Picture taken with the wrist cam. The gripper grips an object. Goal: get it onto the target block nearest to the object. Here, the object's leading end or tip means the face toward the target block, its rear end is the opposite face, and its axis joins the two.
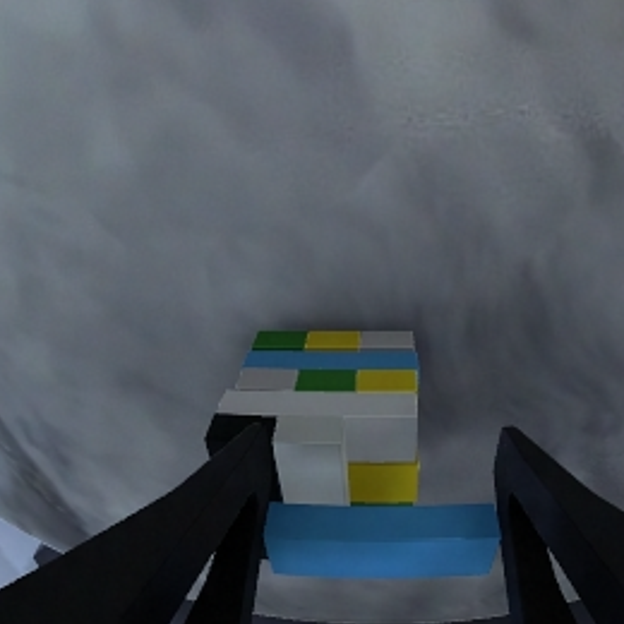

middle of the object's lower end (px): [381, 525]
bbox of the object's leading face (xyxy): [269, 500, 494, 542]
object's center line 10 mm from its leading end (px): [381, 560]
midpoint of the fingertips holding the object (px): [383, 447]
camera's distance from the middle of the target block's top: 14.3 cm
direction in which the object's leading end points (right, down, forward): [0.00, -0.45, 0.89]
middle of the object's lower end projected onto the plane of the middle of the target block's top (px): [382, 464]
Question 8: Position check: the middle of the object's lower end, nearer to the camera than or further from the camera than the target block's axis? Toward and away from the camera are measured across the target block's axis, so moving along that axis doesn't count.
nearer
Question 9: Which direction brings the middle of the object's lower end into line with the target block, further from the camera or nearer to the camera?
further
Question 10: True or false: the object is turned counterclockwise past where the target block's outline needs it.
False
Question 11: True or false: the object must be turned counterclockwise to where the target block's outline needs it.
True
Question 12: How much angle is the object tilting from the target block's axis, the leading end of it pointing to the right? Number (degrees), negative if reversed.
-1
